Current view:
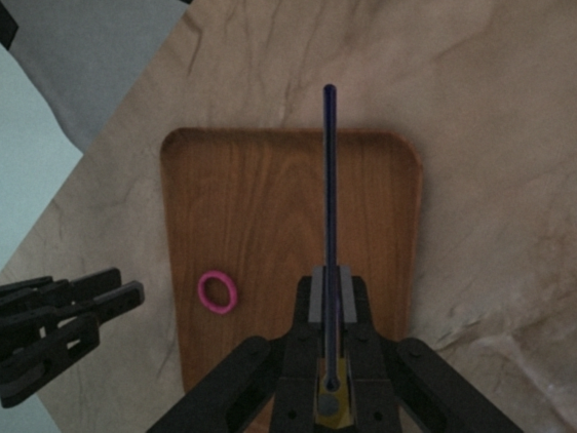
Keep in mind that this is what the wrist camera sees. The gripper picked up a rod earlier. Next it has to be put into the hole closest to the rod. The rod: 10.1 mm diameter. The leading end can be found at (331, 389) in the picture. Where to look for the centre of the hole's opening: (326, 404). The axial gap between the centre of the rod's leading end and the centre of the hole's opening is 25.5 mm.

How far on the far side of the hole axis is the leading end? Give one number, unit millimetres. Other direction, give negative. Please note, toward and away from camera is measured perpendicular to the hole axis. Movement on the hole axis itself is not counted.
-13.5

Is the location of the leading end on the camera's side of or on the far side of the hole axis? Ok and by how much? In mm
camera's side, 13.5 mm

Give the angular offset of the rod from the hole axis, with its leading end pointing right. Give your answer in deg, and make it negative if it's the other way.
2

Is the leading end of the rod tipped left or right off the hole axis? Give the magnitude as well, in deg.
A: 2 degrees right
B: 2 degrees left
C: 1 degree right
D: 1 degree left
A

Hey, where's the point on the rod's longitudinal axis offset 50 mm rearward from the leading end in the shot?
(331, 308)

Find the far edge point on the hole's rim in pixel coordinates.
(327, 394)

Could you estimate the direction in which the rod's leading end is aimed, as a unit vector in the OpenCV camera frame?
[0.02, 0.98, 0.21]

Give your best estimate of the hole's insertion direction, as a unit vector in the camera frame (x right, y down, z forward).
[-0.02, 0.98, 0.22]

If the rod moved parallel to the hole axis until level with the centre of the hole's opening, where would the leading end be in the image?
(330, 426)
